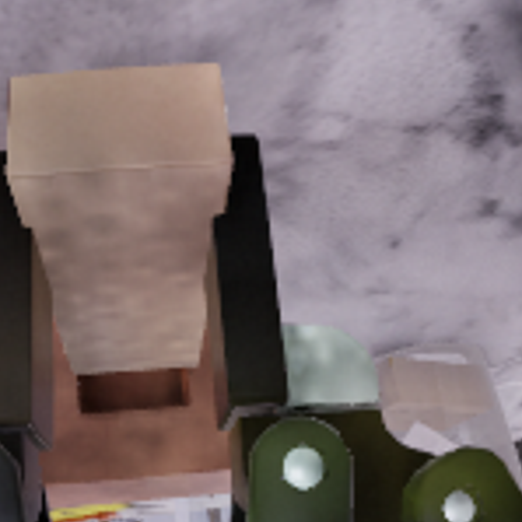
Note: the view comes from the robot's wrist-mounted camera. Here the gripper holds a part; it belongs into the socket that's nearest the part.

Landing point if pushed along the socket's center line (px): x=128, y=404
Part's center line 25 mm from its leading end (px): x=129, y=287

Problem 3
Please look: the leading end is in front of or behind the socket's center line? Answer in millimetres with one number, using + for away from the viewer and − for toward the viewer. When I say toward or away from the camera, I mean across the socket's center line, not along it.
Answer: -7.5

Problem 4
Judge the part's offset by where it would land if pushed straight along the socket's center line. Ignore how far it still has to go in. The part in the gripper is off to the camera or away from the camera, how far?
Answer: To the camera, 7.5 mm.
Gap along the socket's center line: 41.7 mm

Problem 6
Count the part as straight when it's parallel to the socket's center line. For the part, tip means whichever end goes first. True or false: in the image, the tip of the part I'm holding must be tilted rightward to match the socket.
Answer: False

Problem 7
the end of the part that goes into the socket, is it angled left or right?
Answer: right
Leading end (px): x=133, y=336
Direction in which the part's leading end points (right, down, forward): [0.01, 0.29, 0.96]

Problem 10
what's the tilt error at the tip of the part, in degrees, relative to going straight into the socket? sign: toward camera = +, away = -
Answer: -4.9°

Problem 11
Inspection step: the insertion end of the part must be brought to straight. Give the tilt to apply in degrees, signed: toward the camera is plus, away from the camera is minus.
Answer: 4.9°
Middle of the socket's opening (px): x=132, y=377
